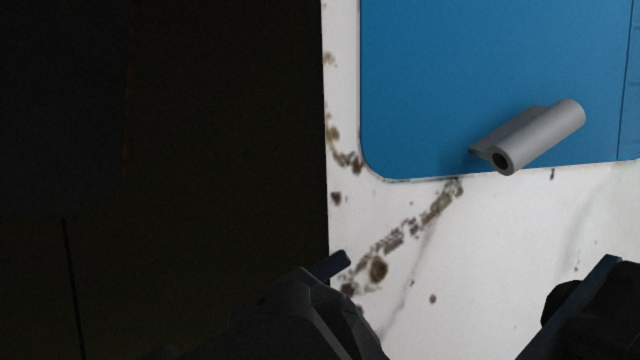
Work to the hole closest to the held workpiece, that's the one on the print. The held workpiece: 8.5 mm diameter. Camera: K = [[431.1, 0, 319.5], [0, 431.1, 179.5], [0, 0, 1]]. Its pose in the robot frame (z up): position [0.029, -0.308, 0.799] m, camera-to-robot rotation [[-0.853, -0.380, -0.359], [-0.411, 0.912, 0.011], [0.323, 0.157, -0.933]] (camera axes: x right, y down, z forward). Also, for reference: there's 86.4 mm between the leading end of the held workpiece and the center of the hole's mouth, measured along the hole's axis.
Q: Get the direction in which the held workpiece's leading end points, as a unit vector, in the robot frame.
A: [-0.51, -0.84, 0.19]
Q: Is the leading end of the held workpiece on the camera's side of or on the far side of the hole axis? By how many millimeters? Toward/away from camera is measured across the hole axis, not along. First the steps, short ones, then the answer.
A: Leading end at (347, 255), hole at (499, 161)
Gap along the axis ≈ 86.4 mm
Pushed straight in, it lands at (489, 159)
Its miss has a component of 6.7 px away from the camera
Scale that way ≈ 1.13 px/mm
Offset = 6.7 / 1.13 = 5.9 mm
Answer: 5.9 mm to the far side
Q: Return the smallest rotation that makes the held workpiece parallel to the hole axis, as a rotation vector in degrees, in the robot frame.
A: [9, -6, -4]
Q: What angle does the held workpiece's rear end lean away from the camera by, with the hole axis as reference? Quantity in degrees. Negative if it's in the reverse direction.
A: 12
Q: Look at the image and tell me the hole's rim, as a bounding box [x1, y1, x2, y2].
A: [492, 152, 507, 170]
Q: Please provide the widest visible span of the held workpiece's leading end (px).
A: 19
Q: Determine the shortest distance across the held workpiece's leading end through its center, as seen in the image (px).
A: 1
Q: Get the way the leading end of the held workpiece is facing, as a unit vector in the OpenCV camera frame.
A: [0.84, -0.54, -0.01]
